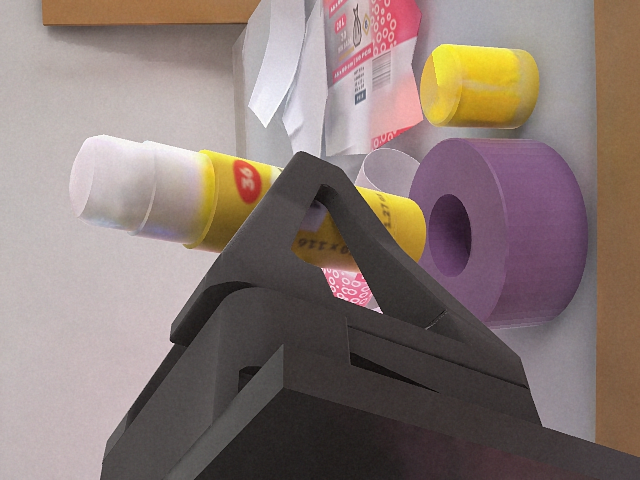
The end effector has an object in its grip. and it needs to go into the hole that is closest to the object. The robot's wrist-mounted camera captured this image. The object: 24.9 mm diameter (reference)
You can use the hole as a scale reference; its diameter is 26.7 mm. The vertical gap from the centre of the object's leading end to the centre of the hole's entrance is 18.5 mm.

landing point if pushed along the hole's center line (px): (452, 235)
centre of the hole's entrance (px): (448, 235)
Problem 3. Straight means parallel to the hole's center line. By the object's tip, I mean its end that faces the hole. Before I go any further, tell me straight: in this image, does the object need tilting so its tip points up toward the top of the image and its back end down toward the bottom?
Yes
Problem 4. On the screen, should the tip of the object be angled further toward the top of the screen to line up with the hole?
Yes
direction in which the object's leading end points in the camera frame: [0.81, 0.14, 0.56]
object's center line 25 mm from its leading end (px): (334, 225)
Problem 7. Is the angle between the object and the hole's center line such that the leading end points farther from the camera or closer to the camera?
farther
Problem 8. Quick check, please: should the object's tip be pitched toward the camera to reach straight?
Yes
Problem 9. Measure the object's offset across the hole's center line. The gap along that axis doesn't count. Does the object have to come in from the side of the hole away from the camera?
No
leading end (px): (399, 238)
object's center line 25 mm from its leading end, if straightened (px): (322, 241)
